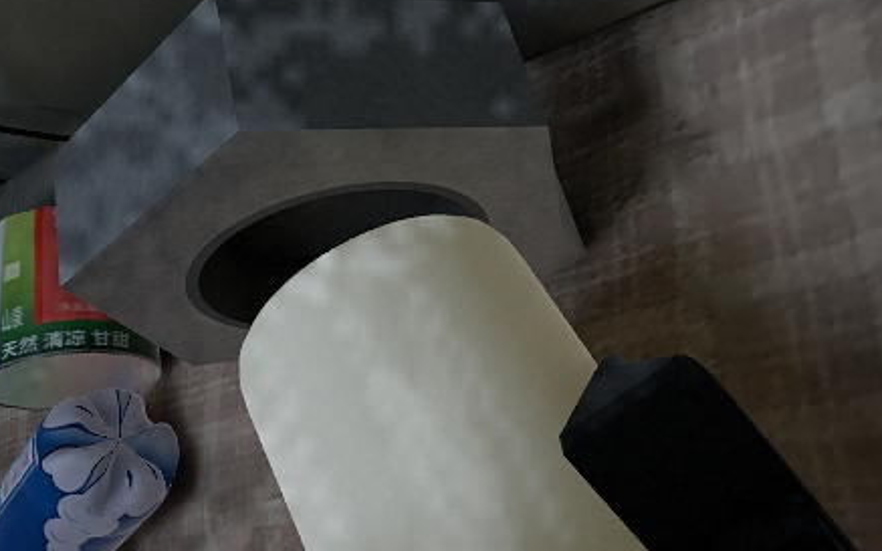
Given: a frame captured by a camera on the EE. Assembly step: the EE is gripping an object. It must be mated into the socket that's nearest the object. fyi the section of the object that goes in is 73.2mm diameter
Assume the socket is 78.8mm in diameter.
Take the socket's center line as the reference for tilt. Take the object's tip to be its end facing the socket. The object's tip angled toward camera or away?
away
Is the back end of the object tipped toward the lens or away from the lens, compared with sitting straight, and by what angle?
Toward the lens, 4°
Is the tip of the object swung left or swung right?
It's swung left.
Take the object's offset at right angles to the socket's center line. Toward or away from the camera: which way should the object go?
Away from the camera
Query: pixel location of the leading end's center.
(370, 301)
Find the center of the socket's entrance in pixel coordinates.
(343, 266)
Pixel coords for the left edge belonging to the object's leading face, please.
(245, 361)
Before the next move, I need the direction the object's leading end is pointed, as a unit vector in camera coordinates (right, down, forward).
[-0.47, -0.74, 0.48]
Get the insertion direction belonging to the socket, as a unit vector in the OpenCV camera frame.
[-0.25, -0.86, 0.45]
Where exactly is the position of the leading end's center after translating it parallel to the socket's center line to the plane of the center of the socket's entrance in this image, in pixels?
(351, 223)
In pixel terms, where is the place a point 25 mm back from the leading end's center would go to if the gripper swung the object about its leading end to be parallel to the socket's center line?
(393, 398)
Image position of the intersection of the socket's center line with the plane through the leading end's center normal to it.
(359, 339)
